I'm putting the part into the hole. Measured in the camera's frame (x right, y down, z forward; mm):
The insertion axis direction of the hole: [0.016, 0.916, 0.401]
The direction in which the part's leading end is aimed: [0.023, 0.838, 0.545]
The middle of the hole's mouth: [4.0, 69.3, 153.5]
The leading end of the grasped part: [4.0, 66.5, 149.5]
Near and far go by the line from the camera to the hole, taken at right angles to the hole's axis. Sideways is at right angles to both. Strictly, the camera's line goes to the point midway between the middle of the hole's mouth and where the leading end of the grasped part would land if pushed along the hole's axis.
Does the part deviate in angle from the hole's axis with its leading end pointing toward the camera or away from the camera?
Away
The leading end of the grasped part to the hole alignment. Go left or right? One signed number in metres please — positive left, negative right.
0.0002
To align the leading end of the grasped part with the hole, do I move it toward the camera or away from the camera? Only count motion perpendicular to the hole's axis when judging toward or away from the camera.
Away
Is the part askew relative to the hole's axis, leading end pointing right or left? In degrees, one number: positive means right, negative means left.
0
